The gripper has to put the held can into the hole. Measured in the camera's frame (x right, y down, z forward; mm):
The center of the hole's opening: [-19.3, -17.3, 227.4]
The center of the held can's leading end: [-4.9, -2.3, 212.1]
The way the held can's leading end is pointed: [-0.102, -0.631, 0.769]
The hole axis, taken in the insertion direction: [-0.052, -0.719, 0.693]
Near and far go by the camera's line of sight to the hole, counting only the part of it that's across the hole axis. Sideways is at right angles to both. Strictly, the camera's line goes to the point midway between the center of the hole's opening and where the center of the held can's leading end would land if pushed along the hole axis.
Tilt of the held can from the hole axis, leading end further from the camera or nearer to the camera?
Further
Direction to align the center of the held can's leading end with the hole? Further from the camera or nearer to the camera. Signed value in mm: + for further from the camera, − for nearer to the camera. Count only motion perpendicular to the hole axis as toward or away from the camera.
1
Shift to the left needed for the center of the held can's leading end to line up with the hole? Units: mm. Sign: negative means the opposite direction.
13
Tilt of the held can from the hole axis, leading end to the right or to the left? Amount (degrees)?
Left, 3 deg
